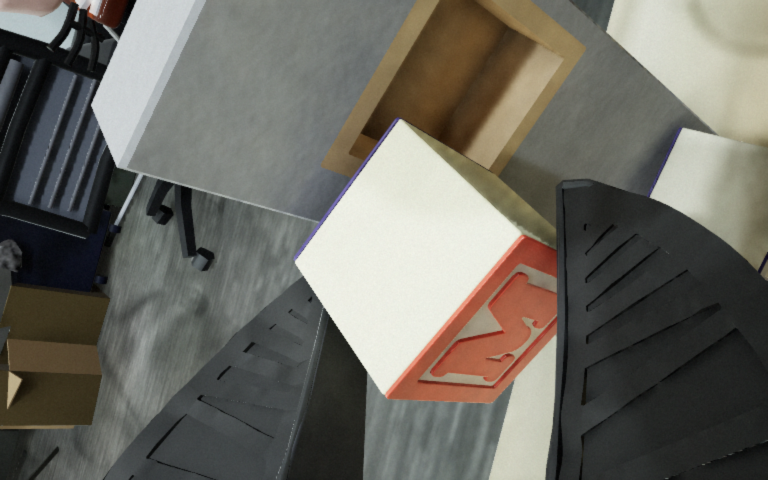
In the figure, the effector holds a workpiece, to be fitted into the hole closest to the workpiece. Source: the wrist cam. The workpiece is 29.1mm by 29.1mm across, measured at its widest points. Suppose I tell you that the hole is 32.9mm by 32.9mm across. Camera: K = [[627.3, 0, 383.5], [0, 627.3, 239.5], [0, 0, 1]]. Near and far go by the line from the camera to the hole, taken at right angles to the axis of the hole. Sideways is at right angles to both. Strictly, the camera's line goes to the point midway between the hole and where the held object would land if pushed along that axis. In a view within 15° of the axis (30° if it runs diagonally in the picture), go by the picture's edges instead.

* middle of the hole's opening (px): (462, 103)
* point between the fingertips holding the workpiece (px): (420, 224)
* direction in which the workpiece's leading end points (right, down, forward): [-0.51, -0.61, 0.60]
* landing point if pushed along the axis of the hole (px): (379, 192)
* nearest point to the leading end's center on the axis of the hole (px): (485, 120)

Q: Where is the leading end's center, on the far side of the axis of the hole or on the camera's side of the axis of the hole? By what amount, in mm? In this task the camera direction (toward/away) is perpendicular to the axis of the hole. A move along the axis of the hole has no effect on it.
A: camera's side, 0.7 mm

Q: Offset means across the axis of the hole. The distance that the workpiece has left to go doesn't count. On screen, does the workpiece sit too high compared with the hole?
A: No

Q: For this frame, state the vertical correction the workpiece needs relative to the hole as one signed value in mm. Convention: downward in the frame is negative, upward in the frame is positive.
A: +21.8 mm

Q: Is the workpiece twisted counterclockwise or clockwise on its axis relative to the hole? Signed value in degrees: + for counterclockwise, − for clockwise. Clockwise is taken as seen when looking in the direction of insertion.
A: -4

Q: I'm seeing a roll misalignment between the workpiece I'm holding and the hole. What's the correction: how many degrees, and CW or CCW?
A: 4° CCW

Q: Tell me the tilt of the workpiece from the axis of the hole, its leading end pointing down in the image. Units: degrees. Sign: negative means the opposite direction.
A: -2

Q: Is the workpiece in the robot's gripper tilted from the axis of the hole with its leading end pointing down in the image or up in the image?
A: up

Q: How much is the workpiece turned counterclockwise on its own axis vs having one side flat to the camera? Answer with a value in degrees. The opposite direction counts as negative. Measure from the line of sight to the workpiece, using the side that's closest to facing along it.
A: 17

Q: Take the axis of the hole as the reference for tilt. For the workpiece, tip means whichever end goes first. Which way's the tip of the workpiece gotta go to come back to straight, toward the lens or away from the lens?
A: Away

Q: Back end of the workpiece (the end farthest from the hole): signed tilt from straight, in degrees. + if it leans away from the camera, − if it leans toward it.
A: 4°
